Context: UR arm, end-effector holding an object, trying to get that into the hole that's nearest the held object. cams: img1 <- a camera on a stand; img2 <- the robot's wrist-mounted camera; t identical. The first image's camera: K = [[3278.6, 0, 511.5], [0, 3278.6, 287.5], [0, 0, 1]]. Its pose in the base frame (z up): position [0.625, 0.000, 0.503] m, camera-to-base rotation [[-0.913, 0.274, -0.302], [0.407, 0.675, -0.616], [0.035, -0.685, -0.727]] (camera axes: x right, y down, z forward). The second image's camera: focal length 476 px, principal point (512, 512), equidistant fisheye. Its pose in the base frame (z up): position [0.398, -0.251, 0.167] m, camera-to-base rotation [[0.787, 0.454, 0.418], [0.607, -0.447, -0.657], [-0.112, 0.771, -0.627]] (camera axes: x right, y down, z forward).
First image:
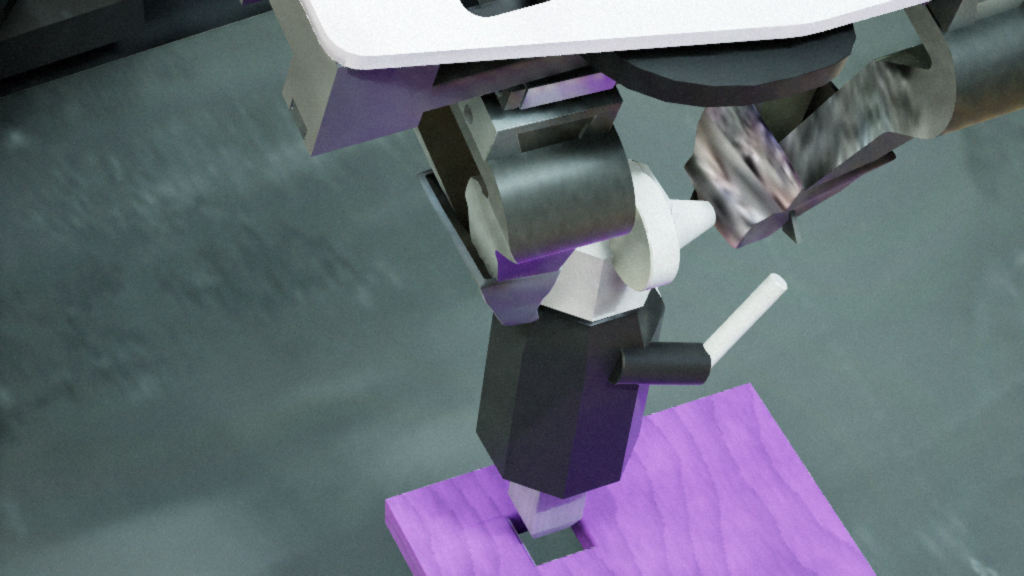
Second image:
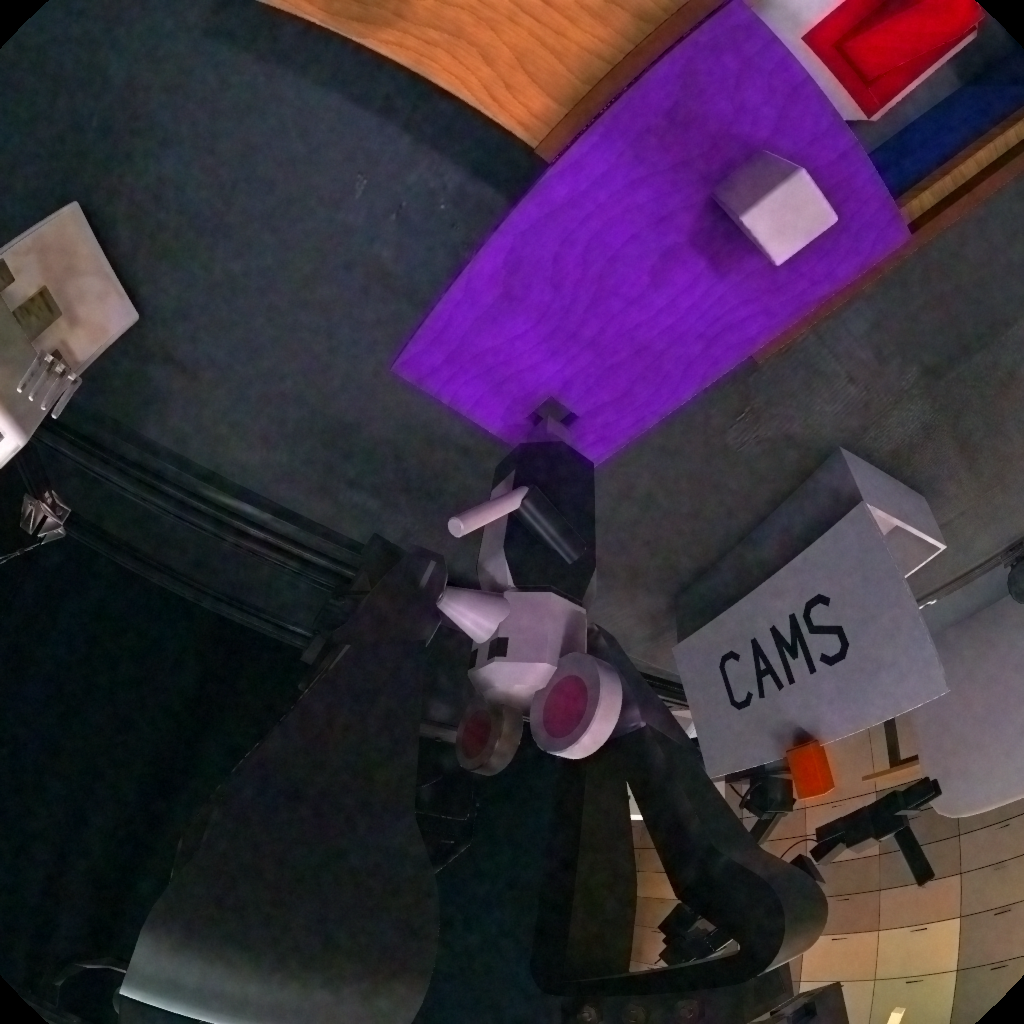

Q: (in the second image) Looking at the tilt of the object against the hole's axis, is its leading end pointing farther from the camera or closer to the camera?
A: Farther

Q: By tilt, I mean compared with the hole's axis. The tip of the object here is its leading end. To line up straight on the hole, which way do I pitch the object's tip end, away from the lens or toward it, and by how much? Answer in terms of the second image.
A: Toward the lens, 4°

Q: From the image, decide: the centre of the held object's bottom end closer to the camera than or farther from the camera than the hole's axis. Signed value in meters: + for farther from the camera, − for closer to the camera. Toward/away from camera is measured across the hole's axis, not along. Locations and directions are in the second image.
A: 0.002

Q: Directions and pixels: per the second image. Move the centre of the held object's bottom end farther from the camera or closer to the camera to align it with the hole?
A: Closer

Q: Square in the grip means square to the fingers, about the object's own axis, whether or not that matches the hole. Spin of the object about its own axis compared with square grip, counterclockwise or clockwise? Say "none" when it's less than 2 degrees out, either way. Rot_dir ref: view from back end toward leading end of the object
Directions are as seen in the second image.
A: none

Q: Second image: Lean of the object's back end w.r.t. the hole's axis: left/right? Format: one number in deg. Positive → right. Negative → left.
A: 0
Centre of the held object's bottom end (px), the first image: (542, 518)
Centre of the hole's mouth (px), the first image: (552, 530)
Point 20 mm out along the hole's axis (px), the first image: (557, 457)
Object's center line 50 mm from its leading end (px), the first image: (574, 336)
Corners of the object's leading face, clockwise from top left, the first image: (512, 508), (553, 495), (573, 529), (532, 542)
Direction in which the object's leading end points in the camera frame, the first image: [-0.10, 0.65, 0.75]
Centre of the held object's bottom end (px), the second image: (550, 426)
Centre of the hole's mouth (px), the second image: (551, 418)
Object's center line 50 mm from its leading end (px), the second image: (540, 554)
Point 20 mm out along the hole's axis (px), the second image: (548, 463)
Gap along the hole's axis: 0.002 m
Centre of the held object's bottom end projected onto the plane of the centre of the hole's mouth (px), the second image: (550, 423)
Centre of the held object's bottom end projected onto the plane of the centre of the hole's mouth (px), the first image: (542, 524)

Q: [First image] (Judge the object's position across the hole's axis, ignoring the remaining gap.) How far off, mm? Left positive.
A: 2 mm

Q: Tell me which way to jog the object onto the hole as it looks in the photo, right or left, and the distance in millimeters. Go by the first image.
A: Right, 2 millimeters
